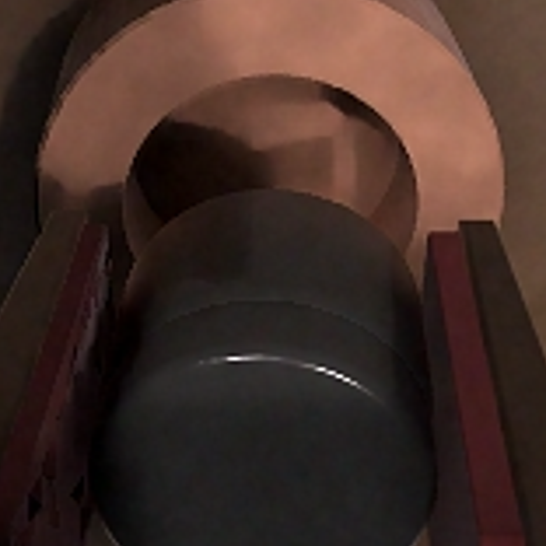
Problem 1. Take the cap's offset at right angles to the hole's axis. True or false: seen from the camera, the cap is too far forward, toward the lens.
False
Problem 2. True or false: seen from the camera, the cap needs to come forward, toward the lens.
True
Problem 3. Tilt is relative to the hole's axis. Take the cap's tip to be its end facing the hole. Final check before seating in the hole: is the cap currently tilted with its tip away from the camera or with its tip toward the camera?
It is tilted with its tip 2° away from the camera.
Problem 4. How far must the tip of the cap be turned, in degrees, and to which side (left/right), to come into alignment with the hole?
4 degrees, left
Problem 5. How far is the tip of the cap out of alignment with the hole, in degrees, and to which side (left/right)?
4 degrees, right
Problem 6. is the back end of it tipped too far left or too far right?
left
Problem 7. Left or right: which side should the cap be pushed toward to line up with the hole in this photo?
right
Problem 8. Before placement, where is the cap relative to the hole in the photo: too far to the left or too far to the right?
It's too far to the left.
